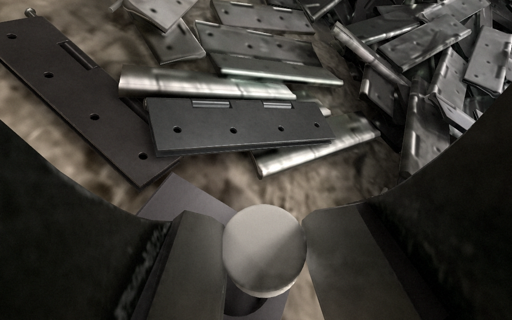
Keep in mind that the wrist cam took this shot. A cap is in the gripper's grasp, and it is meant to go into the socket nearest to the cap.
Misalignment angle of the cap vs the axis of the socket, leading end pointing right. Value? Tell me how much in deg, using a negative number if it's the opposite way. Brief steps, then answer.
Leading end at (263, 254)
10 mm back along its center line: (263, 247)
If it were straight, that would be at (274, 247)
The difference has a component of 10.7 px left
At about 2.57 px/mm, that's 10.7 / 2.57 = 4.2 mm
Its tail end leans asin(4.2 / 10) = 25° that way, so its leading end points right
So: 25
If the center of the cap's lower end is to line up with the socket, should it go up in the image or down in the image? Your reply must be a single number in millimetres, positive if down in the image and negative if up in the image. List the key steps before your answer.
Leading end at (263, 254), socket at (237, 270)
Gap along the axis ≈ 12.4 mm
Pushed straight in, it lands at (252, 263)
Its miss has a component of 8.8 px up in the image
Scale that way ≈ 2.52 px/mm
Offset = 8.8 / 2.52 = 3.5 mm
So: 3.5
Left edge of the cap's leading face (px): (225, 254)
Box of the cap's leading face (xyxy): [225, 218, 302, 297]
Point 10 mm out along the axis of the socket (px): (246, 264)
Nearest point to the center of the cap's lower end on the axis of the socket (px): (248, 262)
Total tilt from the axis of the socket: 25°
